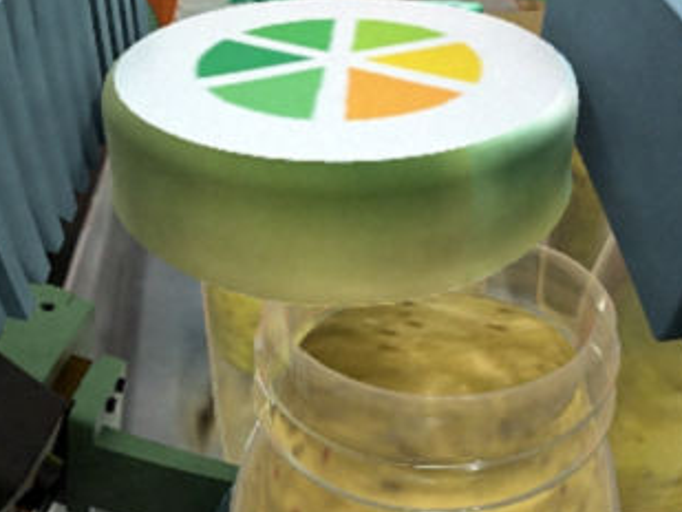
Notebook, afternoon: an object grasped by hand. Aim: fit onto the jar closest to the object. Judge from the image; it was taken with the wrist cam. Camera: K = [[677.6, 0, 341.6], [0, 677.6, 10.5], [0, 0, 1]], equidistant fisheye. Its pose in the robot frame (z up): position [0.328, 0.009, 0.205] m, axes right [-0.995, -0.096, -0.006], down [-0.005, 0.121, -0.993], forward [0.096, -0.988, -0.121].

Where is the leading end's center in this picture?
(340, 160)
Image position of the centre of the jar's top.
(441, 297)
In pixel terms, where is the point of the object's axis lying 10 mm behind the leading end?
(339, 79)
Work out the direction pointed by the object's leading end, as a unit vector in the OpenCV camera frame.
[0.01, 0.96, 0.28]
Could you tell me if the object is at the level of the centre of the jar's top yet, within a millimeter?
No
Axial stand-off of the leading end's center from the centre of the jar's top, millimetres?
18.7 mm
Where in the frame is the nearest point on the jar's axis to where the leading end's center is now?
(448, 158)
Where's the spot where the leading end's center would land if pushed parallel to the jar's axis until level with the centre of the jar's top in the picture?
(341, 299)
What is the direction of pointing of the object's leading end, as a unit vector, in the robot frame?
[0.02, -0.16, -0.99]
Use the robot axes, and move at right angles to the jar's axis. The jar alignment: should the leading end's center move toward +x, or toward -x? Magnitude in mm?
-x, 12.4 mm
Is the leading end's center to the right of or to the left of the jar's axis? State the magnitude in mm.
Left, 12.4 mm
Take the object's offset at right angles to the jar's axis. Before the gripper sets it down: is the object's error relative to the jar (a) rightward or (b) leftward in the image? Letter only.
b
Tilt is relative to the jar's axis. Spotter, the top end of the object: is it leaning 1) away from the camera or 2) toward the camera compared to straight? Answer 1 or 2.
2
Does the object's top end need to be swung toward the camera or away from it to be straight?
The top end needs to be swung away from the camera.
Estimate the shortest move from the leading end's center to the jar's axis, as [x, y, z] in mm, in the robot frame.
[-12.4, -1.0, 0.0]
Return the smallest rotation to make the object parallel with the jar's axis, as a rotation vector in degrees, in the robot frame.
[9, 1, 0]
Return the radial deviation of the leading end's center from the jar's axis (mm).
12.4 mm
